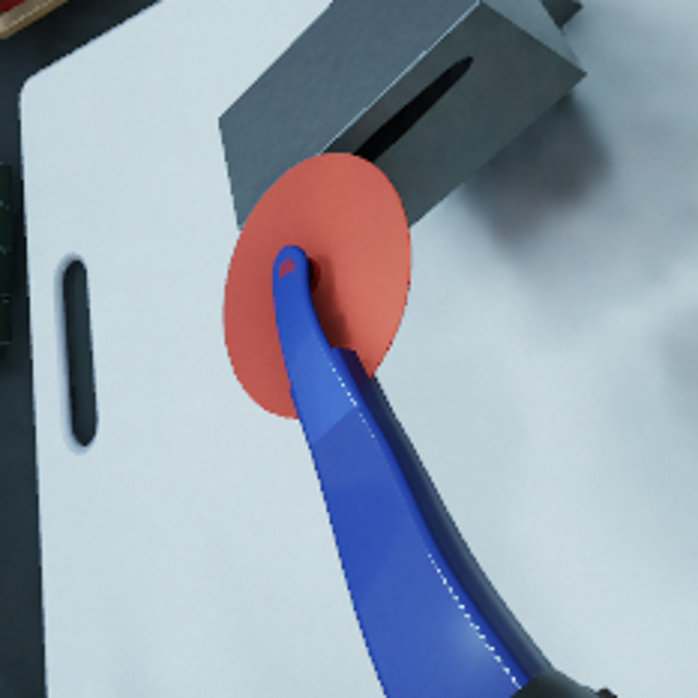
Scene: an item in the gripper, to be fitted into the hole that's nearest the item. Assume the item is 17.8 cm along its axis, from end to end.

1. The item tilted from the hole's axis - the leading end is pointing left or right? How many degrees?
11.3° left

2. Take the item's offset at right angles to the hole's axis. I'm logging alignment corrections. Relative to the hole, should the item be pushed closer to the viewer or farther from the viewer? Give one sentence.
It should be pushed closer to the viewer.

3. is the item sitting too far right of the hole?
no

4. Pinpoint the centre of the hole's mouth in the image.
(384, 137)

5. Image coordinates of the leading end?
(265, 193)

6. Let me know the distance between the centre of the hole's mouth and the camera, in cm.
26.7 cm

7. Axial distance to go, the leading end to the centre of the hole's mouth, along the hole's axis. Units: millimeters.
4 mm

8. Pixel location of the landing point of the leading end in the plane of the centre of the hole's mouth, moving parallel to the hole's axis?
(263, 183)

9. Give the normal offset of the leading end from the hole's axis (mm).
34
